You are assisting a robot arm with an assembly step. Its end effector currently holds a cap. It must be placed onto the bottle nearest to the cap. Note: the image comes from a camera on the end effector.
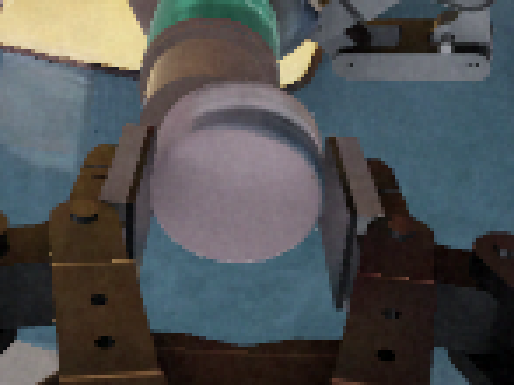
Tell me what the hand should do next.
Move the cap 8.7 mm left and 2.2 mm to the near side. Then slide it straight on.
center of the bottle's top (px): (204, 131)
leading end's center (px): (238, 149)
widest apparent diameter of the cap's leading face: 164 px
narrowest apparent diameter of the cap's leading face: 134 px
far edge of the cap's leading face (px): (232, 212)
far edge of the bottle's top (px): (200, 182)
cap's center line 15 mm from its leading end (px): (237, 187)
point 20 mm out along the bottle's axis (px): (197, 182)
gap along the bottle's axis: 3.3 mm
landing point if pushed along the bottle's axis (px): (239, 142)
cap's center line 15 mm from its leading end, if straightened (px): (236, 188)
